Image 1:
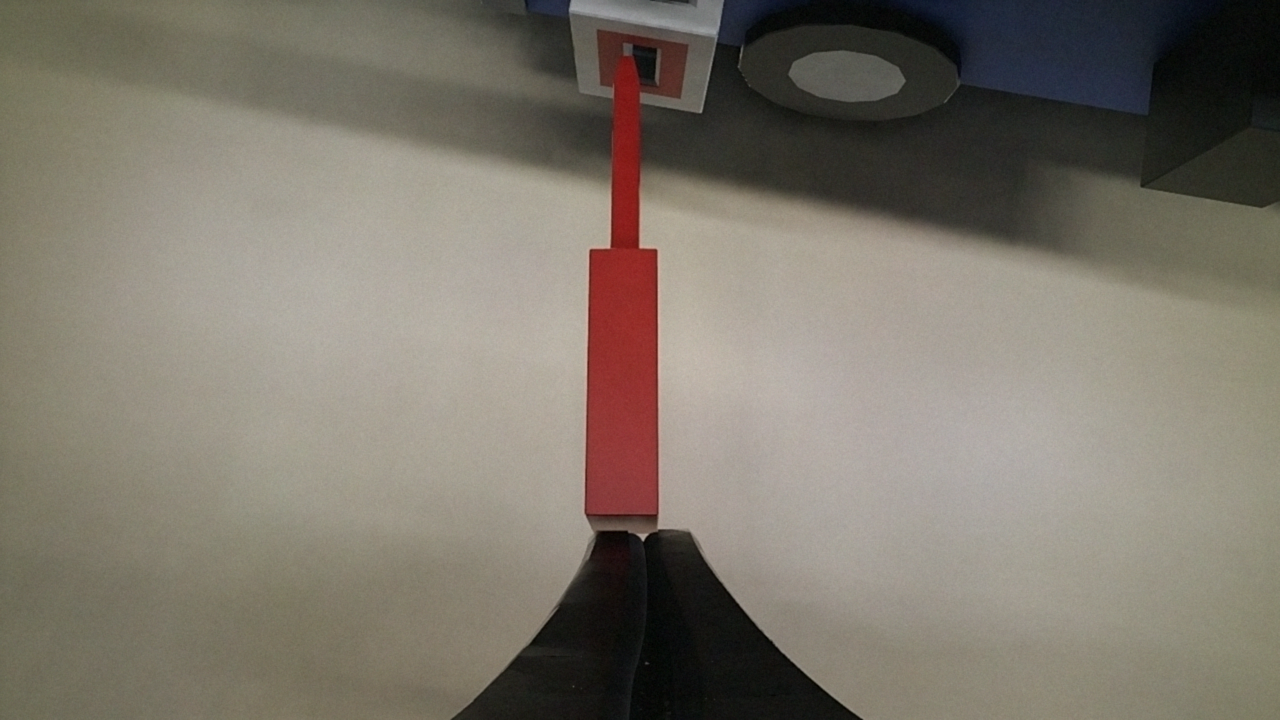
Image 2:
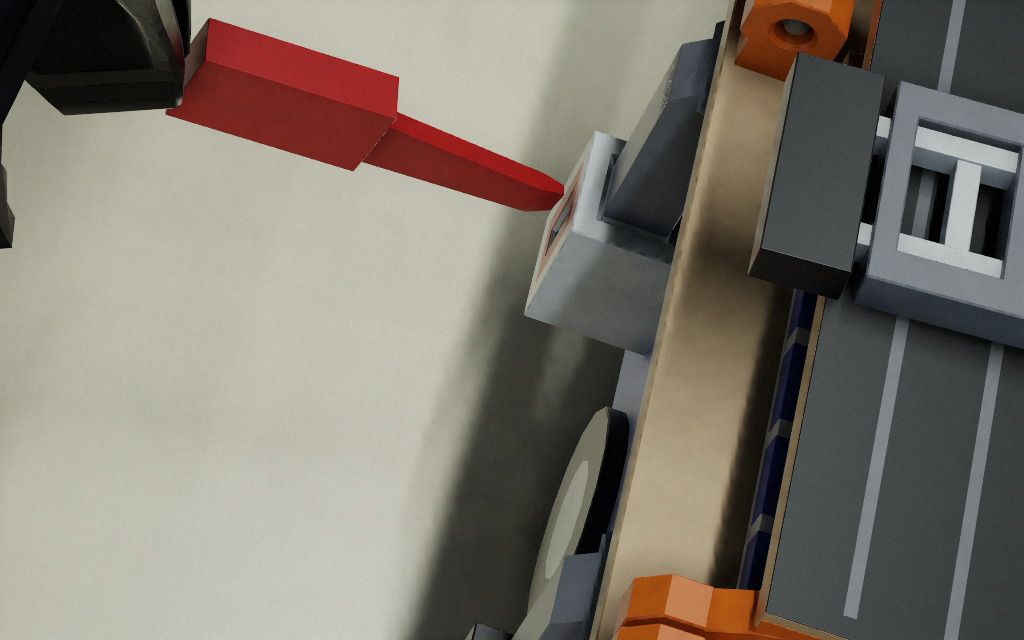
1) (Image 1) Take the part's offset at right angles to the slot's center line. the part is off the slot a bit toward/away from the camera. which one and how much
toward, 3.6 mm
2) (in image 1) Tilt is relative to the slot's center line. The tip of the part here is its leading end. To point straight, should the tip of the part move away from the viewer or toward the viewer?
toward
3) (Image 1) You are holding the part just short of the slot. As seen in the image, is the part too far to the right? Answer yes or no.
No
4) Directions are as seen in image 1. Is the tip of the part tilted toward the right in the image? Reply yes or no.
no
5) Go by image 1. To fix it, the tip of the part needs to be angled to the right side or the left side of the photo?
It needs to be angled to the right side.
